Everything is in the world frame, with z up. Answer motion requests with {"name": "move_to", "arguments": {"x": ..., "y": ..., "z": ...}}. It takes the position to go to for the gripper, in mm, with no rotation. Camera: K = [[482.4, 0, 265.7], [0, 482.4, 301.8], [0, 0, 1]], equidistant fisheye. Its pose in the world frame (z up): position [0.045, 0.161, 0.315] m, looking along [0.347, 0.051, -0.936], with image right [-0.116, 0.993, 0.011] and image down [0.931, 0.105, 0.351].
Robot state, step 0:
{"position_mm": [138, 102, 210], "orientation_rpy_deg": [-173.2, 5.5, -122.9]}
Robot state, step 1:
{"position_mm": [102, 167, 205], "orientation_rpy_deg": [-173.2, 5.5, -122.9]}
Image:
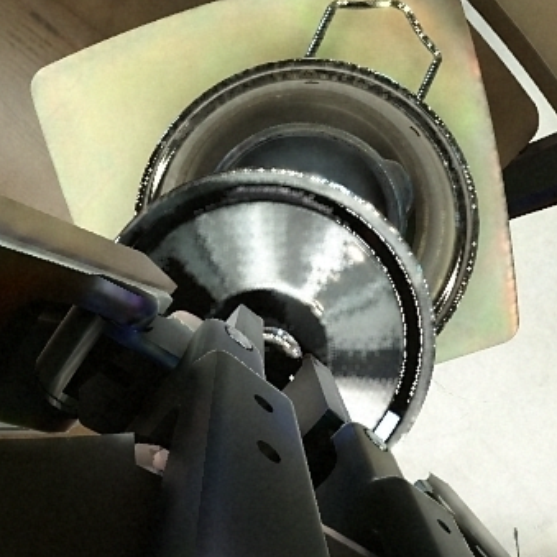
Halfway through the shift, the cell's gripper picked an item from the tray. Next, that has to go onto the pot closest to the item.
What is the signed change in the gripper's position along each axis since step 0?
[-36, 65, -5]
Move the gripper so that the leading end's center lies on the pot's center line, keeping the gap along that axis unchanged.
{"name": "move_to", "arguments": {"x": 73, "y": 178, "z": 205}}
